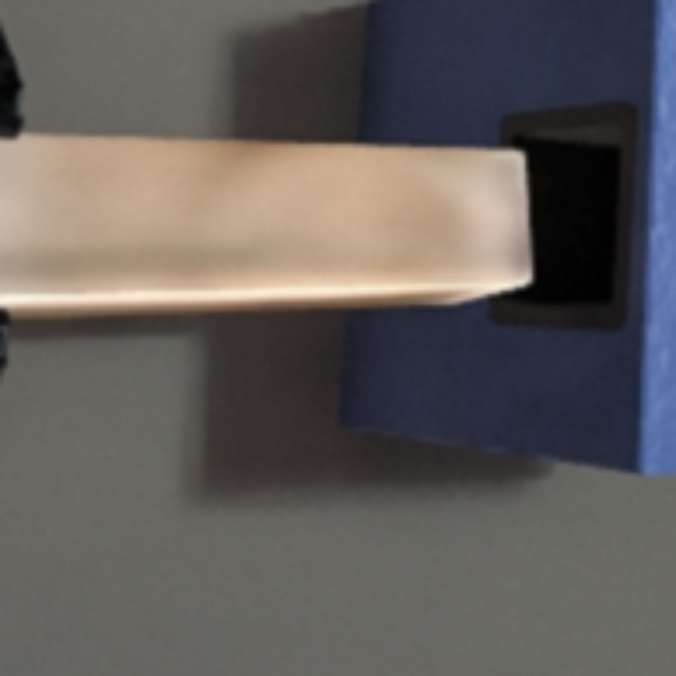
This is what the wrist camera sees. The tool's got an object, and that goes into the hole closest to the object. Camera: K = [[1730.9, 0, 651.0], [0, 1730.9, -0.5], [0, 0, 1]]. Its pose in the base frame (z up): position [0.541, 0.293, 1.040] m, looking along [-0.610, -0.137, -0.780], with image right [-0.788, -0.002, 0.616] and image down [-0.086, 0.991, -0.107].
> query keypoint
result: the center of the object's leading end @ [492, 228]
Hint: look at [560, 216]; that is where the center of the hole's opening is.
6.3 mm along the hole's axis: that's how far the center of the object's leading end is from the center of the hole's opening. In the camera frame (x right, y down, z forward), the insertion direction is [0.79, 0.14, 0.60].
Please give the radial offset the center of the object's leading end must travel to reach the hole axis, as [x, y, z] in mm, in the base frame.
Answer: [-0.1, -1.9, 6.5]

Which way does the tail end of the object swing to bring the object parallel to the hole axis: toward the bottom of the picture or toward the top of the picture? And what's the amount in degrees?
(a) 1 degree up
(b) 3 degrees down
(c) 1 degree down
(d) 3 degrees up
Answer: d

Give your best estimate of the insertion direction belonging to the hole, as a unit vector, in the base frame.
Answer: [-1.00, 0.05, 0.00]

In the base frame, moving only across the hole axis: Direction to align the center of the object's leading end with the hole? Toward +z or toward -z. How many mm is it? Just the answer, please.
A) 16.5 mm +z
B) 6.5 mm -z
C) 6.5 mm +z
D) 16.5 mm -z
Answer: C

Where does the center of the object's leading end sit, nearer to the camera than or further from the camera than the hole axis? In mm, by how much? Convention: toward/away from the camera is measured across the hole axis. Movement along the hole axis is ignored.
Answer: further, 6.4 mm

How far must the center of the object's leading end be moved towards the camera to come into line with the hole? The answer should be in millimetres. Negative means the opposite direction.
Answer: +6.4

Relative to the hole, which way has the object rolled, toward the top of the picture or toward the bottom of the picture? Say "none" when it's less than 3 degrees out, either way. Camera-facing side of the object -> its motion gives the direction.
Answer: up

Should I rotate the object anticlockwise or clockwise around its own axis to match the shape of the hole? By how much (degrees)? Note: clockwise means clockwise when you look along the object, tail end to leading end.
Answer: clockwise, 9 degrees

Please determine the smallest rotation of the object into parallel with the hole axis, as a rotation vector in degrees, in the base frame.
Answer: [0, 0, -3]
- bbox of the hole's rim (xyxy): [501, 122, 622, 307]
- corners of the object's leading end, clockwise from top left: [450, 177], [527, 148], [539, 283], [458, 304]
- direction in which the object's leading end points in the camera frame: [0.79, 0.08, 0.61]
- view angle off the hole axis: 55 degrees
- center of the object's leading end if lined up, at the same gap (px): [520, 213]
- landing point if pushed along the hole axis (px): [531, 230]
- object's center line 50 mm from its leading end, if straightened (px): [129, 202]
